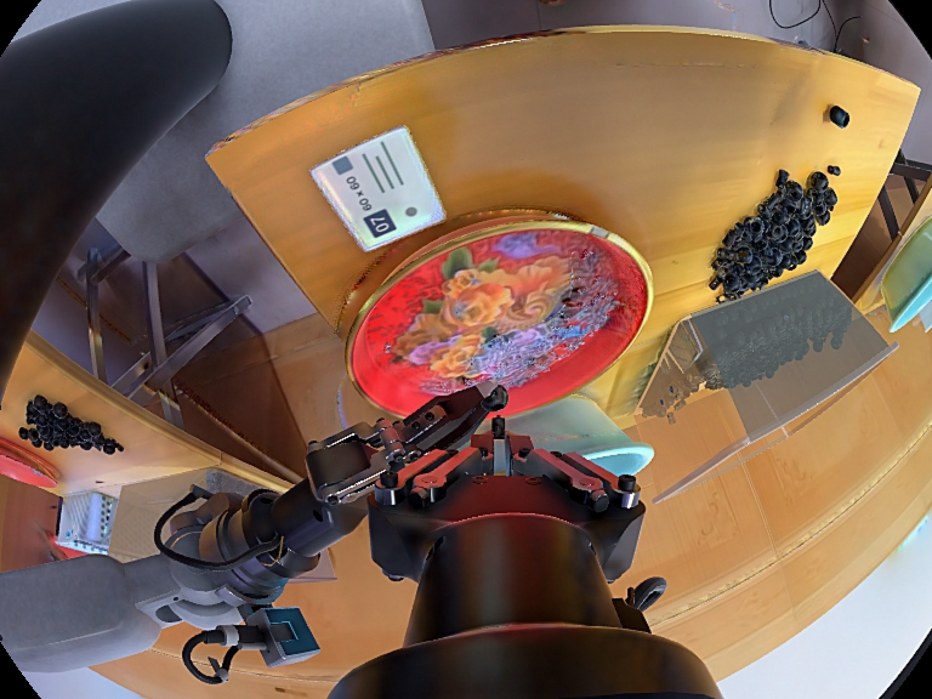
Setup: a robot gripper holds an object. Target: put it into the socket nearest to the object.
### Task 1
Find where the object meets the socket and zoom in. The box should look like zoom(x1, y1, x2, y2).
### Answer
zoom(450, 360, 580, 490)
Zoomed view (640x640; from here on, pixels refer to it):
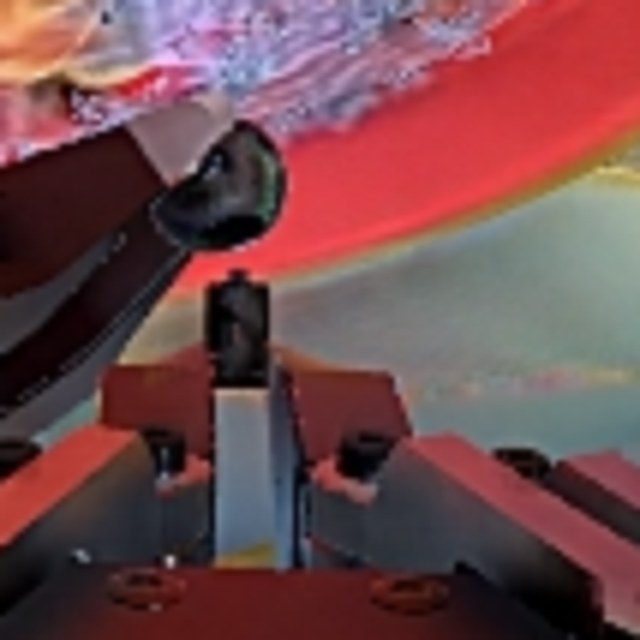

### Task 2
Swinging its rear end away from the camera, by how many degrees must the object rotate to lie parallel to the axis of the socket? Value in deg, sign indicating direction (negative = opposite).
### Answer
-14

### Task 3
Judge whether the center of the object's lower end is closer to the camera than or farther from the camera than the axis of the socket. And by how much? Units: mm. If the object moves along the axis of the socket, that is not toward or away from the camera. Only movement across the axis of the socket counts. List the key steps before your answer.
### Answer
Leading end at (238, 269), socket at (230, 232)
Gap along the axis ≈ 4.2 mm
Pushed straight in, it lands at (230, 239)
Its miss has a component of 7.1 px farther from the camera
Scale that way ≈ 3.23 px/mm
Offset = 7.1 / 3.23 = 2.2 mm
So: Farther, 2.2 mm

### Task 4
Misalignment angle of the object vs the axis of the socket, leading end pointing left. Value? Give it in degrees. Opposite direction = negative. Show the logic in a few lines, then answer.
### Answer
Leading end at (238, 269)
10 mm back along its center line: (237, 349)
If it were straight, that would be at (259, 341)
The difference has a component of 23.5 px left
At about 8.17 px/mm, that's 23.5 / 8.17 = 2.9 mm
Its rear end leans asin(2.9 / 10) = 17° that way, so its leading end points right
So: -17

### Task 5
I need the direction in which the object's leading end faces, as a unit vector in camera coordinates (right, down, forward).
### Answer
[0.04, -0.95, 0.31]

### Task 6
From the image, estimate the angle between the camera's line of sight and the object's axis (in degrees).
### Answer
82°

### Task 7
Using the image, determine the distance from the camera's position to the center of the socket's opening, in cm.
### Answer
23.3 cm

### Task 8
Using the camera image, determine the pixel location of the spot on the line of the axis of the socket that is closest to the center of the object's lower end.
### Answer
(238, 262)

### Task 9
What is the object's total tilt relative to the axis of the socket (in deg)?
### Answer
22°
